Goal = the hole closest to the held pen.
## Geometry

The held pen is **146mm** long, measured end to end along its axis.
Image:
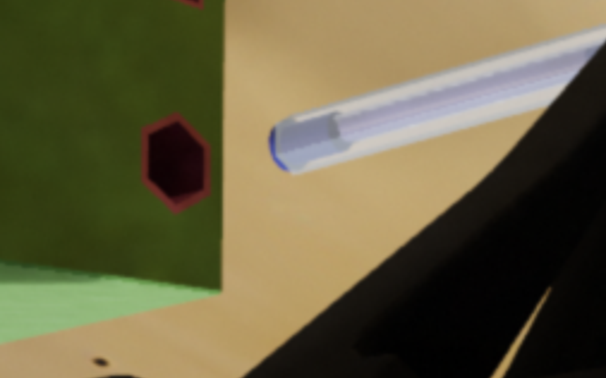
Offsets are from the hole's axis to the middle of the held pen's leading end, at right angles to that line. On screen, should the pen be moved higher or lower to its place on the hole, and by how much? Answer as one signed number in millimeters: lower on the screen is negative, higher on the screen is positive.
+2.0 mm
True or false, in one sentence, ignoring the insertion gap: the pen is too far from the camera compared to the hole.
True, it is too far from the camera.
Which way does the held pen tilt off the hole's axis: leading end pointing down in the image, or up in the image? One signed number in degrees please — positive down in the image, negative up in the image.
+1
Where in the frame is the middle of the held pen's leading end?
(283, 150)
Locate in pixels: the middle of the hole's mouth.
(176, 162)
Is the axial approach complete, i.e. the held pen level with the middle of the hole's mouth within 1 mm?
No
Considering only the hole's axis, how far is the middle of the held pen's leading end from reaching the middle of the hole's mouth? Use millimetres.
15.7 mm
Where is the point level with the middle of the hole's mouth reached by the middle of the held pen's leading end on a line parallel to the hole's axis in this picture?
(189, 175)
